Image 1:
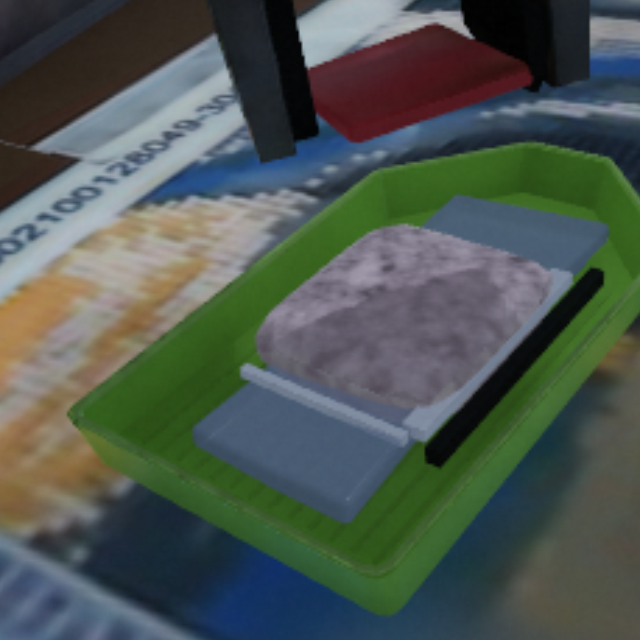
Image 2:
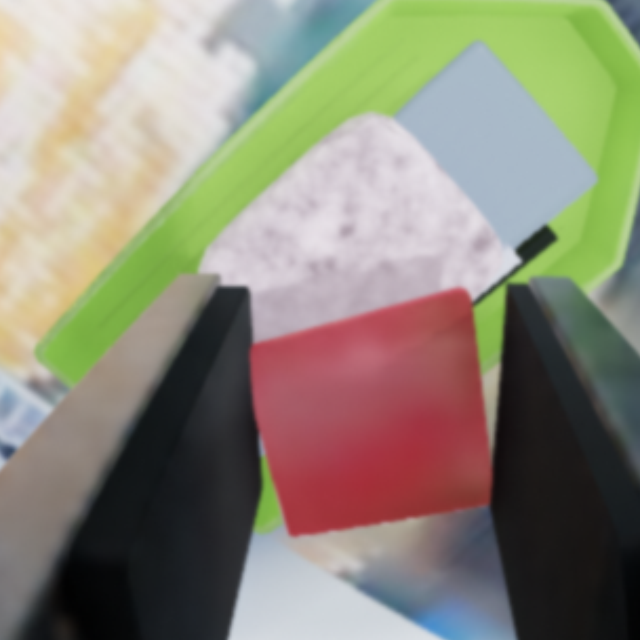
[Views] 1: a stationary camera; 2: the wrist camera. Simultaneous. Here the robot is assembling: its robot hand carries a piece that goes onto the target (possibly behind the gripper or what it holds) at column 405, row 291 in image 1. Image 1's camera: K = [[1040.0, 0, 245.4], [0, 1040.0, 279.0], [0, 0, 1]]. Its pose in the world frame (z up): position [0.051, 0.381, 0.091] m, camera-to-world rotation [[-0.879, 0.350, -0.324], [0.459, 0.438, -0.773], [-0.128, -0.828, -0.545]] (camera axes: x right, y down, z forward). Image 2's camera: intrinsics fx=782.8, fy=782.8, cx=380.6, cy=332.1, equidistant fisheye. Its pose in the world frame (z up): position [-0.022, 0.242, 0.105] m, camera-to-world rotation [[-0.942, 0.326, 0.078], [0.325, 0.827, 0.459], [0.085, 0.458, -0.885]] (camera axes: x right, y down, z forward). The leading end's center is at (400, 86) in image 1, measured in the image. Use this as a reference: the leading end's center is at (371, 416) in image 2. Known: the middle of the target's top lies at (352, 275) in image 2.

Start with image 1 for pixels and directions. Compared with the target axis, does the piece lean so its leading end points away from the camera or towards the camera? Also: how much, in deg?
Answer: 3.4 degrees towards

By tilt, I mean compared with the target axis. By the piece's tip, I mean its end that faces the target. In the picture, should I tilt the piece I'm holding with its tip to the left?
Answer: Yes

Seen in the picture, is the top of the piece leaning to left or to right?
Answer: left

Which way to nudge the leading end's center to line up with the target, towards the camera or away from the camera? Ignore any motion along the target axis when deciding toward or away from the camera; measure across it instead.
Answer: away

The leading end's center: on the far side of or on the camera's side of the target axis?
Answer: camera's side
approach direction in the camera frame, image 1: [0.13, 0.83, 0.55]
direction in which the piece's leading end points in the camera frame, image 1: [0.21, 0.85, 0.48]
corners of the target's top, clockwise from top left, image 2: (190, 282), (375, 116), (511, 270), (333, 411)
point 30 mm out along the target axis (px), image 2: (368, 394)
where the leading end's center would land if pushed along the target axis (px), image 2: (354, 289)
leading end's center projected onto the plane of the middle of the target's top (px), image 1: (411, 299)
